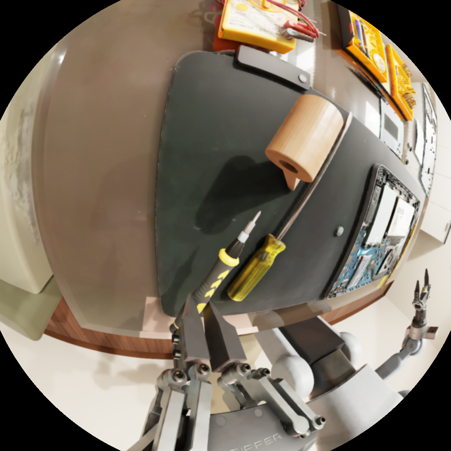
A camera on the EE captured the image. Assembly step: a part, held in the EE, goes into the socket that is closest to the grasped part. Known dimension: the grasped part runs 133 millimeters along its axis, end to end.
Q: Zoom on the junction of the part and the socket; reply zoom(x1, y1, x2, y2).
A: zoom(220, 130, 350, 260)
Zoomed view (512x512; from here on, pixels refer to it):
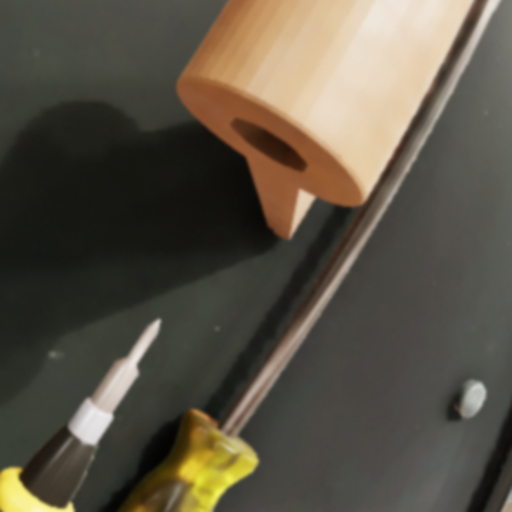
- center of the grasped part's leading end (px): (159, 319)
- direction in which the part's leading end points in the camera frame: [0.52, -0.81, -0.26]
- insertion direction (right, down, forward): [0.52, -0.82, -0.24]
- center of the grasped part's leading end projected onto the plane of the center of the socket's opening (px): (267, 147)

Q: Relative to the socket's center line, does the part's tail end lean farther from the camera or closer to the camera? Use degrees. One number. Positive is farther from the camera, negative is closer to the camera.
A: 2

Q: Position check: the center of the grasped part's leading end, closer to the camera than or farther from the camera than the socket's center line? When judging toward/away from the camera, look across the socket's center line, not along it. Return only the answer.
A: farther

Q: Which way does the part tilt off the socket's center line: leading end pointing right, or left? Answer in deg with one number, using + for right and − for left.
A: 1
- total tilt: 2°
